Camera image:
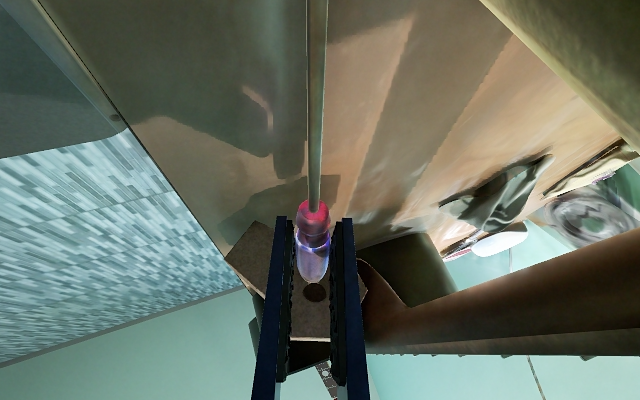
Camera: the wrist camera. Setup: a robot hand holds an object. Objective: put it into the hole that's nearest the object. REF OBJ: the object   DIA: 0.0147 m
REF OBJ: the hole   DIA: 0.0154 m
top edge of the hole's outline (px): (315, 273)
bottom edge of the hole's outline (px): (315, 302)
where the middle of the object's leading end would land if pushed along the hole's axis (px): (311, 279)
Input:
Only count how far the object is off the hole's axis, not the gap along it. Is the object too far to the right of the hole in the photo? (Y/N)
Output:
N
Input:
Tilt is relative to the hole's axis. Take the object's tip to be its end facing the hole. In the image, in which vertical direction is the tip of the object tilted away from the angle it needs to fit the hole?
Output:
Down
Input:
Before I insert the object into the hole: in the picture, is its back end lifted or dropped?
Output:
Lifted
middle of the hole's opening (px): (315, 287)
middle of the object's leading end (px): (312, 271)
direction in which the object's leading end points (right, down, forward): [-0.03, 0.58, 0.81]
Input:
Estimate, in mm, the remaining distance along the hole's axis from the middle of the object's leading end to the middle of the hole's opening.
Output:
Hard to tell from nearly end-on: probably 4 to 22 mm. A look from the side would help.
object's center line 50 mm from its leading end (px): (313, 219)
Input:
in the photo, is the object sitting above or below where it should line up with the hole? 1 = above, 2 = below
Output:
1
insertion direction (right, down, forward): [-0.05, 0.47, 0.88]
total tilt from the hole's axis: 8.1°
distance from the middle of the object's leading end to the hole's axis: 5.0 mm
